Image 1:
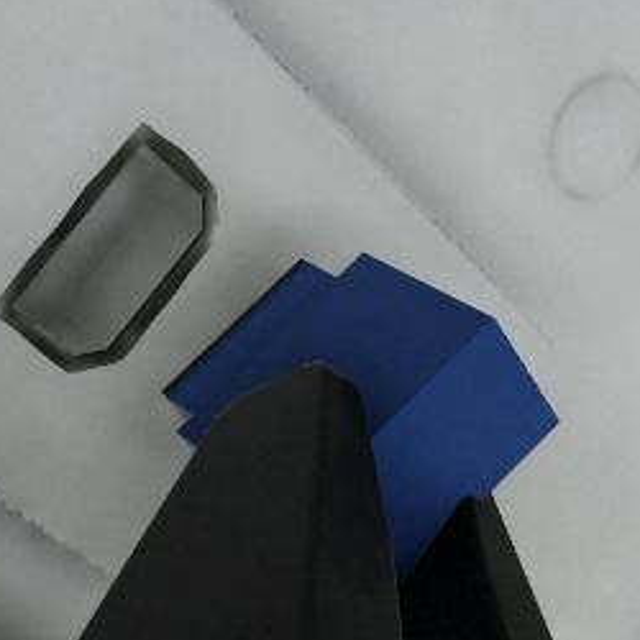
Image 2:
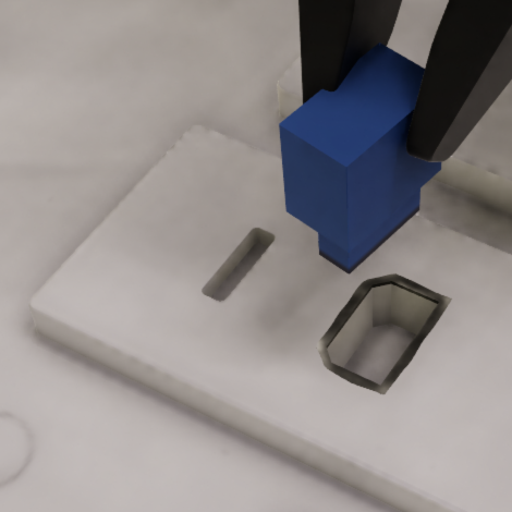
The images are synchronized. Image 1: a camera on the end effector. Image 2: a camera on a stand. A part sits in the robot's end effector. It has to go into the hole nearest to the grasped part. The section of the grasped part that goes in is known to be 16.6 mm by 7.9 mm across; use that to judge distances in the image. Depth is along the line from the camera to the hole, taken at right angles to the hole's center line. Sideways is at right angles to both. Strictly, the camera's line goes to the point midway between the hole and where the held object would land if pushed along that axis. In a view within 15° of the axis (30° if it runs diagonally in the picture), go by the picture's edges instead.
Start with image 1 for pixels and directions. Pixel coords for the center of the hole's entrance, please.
(118, 258)

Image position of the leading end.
(255, 354)

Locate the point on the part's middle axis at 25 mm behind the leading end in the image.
(422, 463)

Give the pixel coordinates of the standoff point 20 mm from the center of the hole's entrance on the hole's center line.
(219, 329)

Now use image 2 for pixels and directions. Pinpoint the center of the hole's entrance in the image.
(379, 328)

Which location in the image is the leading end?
(365, 228)

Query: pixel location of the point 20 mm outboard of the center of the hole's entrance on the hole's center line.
(379, 247)

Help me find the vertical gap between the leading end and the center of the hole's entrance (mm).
23.2 mm

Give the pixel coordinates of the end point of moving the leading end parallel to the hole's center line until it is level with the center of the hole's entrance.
(366, 323)

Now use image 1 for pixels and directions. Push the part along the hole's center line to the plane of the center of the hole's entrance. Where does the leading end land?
(136, 270)

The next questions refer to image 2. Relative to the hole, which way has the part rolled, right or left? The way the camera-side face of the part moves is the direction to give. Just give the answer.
left

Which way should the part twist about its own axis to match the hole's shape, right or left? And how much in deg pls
right, 10 degrees

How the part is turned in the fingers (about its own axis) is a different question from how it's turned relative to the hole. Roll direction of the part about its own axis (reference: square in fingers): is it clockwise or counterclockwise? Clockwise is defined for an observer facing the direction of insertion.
clockwise

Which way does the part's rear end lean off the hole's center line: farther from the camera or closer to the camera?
closer

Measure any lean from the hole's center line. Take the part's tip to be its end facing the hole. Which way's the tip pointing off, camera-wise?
Away from the camera.

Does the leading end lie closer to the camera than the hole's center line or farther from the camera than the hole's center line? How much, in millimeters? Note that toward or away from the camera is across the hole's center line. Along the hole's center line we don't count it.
farther, 1.1 mm

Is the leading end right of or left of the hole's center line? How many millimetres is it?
left, 2.1 mm

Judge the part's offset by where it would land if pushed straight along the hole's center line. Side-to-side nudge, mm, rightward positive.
2.1 mm

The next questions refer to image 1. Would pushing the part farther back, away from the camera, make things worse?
Yes

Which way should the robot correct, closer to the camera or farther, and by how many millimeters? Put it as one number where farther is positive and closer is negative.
-2.4 mm

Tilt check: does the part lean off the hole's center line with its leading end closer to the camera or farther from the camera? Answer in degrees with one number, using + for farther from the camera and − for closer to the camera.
1
